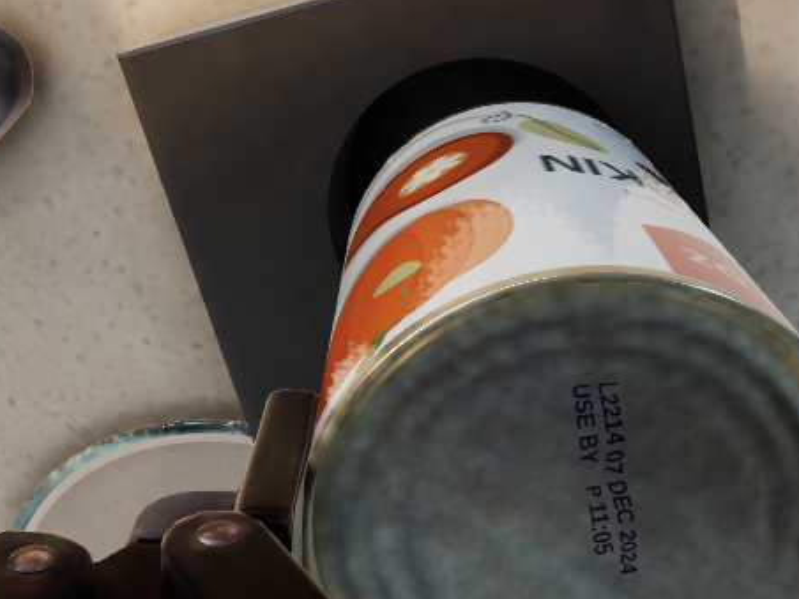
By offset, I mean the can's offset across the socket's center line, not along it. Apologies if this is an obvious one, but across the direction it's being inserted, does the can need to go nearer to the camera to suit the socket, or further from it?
nearer
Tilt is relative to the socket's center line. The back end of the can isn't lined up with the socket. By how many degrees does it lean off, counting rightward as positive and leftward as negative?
+7°
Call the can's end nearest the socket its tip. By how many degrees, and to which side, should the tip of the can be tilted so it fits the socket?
7° to the right
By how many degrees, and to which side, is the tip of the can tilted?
7° to the left
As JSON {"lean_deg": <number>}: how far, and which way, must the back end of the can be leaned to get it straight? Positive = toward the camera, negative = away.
{"lean_deg": -3}
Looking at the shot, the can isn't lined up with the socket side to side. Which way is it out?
Right
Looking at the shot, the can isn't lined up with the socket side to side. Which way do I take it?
Left
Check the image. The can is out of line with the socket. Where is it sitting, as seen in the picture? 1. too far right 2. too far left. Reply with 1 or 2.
1
